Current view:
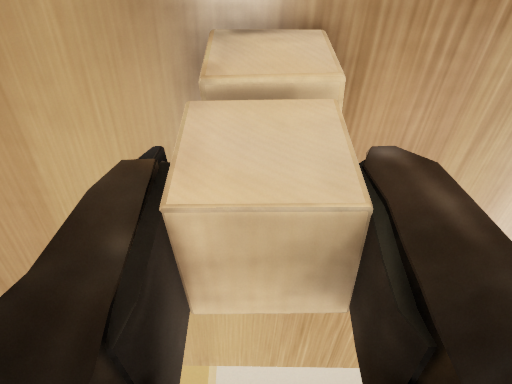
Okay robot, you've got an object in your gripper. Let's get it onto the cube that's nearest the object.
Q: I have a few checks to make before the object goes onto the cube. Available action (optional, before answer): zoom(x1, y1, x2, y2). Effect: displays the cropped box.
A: zoom(80, 0, 380, 300)
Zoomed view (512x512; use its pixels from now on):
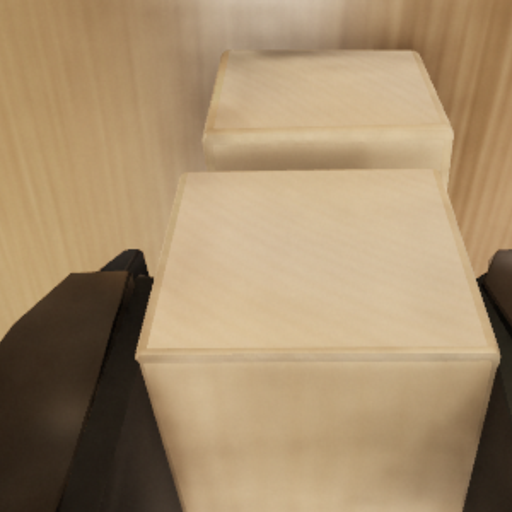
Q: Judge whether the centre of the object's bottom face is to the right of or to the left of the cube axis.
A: Left
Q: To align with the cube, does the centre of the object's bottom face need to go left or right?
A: Right
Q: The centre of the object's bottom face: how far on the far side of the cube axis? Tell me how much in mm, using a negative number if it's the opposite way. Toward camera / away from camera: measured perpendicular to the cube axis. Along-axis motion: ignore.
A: 1.8
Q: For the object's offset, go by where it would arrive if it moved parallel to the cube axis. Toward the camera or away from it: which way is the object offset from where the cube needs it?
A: Away
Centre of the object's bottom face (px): (315, 270)
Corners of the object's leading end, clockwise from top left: (179, 171), (446, 162), (423, 350), (212, 355)
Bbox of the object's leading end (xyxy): [179, 162, 446, 355]
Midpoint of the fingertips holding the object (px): (316, 330)
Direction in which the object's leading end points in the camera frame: [0.01, -0.67, 0.74]
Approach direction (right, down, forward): [-0.01, -0.66, 0.75]
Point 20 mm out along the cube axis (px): (336, 332)
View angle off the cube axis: 33.3°
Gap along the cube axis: 5.7 mm
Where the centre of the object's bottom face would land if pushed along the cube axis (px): (314, 246)
